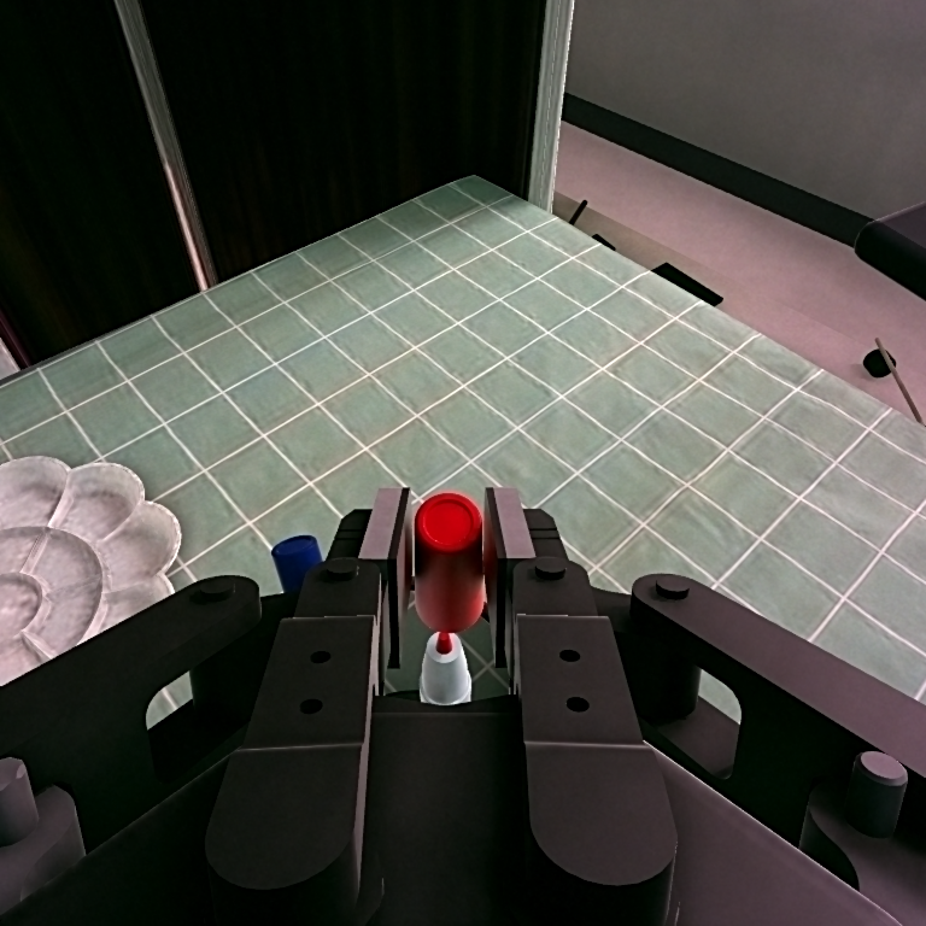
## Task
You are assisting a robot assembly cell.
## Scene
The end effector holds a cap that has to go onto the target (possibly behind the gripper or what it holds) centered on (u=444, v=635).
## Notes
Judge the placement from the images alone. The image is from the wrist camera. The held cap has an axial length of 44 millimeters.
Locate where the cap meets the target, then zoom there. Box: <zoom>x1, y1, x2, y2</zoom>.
<zoom>360, 510, 580, 730</zoom>
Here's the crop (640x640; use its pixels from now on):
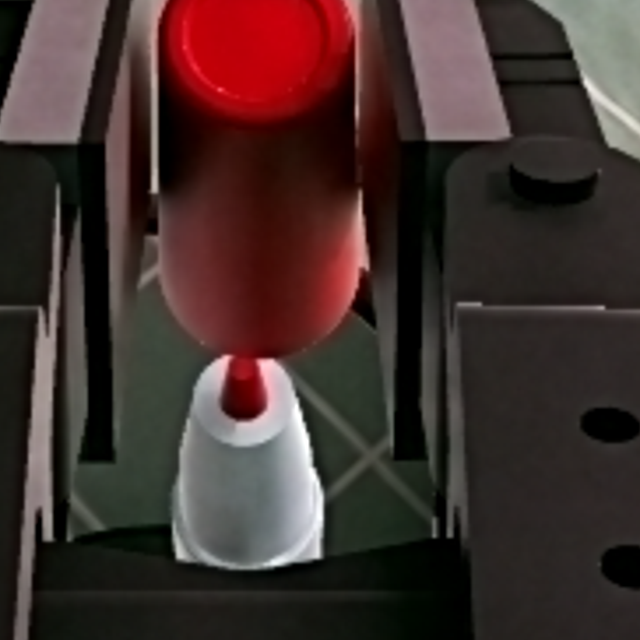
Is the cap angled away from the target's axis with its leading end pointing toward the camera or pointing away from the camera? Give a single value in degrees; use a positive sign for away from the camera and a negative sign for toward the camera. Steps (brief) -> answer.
Leading end at [259, 262]
30 mm back along its center line: [257, 119]
If it were straight, that would be at [257, 60]
The difference has a component of 55.4 px toward the camera
At about 11.29 px/mm, that's 55.4 / 11.29 = 4.9 mm
Its tail end leans asin(4.9 / 30) = 9° that way, so its leading end points away from the camera
Answer: 9
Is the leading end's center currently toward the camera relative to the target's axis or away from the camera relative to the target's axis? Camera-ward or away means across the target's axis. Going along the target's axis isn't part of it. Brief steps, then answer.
Leading end at [259, 262], target at [243, 365]
Gap along the axis ≈ 26.9 mm
Pushed straight on, it lands at [261, 404]
Its miss has a component of 39.1 px toward the camera
Scale that way ≈ 9.65 px/mm
Offset = 39.1 / 9.65 = 4.1 mm
Answer: Toward
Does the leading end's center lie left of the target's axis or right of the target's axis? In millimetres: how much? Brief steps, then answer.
Leading end at [259, 262], target at [243, 365]
Gap along the axis ≈ 26.9 mm
Pushed straight on, it lands at [261, 404]
Its miss has a component of 16.8 px right
Scale that way ≈ 10.45 px/mm
Offset = 16.8 / 10.45 = 1.6 mm
Answer: Right, 1.6 mm
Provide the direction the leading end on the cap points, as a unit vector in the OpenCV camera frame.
[-0.01, 0.51, 0.86]
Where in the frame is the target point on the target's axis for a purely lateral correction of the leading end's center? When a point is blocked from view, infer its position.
[240, 221]
